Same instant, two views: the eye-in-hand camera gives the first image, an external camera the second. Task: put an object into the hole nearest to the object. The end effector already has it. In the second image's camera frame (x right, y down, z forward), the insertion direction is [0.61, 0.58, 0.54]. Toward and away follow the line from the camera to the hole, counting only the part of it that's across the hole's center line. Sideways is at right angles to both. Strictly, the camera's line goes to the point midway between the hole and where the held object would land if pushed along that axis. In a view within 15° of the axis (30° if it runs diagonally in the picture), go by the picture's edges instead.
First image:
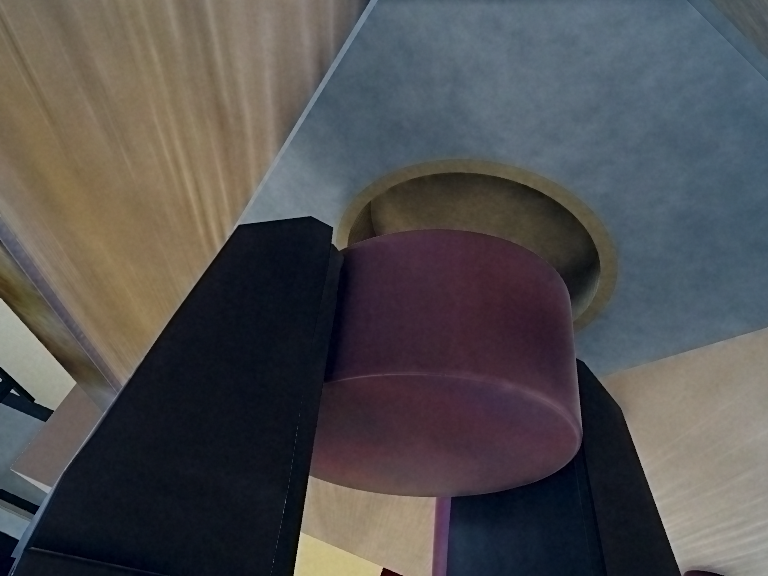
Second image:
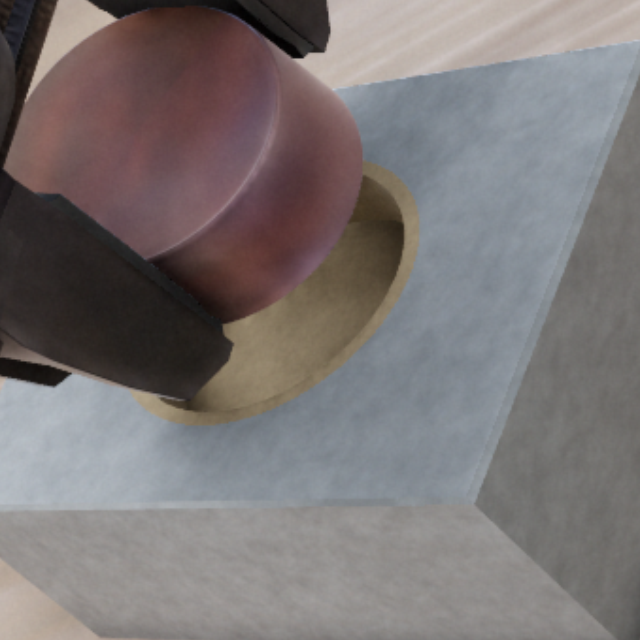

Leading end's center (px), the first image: (421, 323)
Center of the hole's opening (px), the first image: (461, 273)
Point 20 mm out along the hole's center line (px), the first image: (419, 385)
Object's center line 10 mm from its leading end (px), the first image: (414, 391)
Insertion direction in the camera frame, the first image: [0.35, -0.75, 0.56]
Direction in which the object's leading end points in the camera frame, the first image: [0.12, -0.80, 0.59]
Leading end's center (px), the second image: (223, 197)
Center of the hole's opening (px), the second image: (264, 288)
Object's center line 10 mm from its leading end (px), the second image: (173, 161)
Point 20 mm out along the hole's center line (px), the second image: (162, 191)
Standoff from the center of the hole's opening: 13.1 mm
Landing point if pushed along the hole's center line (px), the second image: (289, 260)
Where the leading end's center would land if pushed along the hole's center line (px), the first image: (449, 253)

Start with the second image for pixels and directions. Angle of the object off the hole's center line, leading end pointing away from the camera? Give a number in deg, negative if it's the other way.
+12

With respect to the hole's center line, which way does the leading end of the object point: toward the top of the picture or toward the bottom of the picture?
Up

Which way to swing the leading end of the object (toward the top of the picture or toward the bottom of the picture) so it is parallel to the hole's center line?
Down

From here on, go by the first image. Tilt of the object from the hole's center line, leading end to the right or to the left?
Left
